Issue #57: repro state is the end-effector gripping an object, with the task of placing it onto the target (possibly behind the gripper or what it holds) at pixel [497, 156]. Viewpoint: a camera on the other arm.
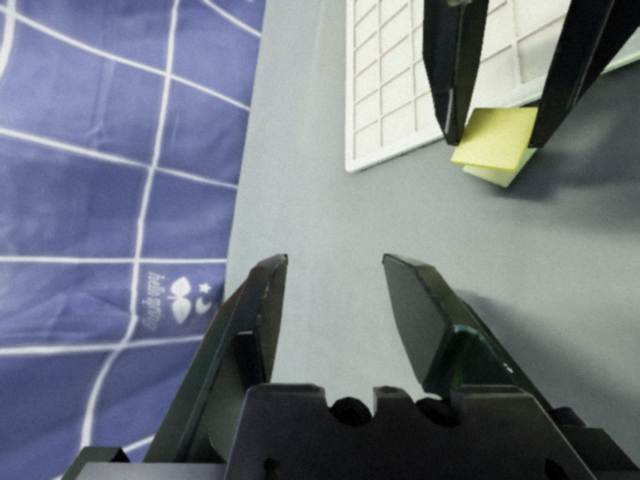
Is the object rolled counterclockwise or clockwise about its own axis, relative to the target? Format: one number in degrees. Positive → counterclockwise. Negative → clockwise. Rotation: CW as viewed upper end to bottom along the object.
13
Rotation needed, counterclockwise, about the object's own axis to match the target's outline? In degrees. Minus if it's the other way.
-13
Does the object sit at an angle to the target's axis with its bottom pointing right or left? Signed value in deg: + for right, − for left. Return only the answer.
-9
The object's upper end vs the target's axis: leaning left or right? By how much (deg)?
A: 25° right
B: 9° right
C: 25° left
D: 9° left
B
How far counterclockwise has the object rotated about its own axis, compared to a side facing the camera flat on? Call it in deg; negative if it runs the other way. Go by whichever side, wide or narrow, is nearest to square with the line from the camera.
-28
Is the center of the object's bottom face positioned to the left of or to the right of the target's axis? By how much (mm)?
4.2 mm right
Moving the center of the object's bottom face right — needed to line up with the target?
no
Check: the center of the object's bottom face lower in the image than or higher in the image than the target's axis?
lower
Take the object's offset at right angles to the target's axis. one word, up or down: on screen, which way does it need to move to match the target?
up
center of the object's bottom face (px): (493, 139)
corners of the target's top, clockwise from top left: (490, 128), (542, 139), (505, 186), (461, 170)
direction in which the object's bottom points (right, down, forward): [0.64, 0.12, 0.76]
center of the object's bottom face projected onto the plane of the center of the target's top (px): (508, 162)
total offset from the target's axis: 6.9 mm
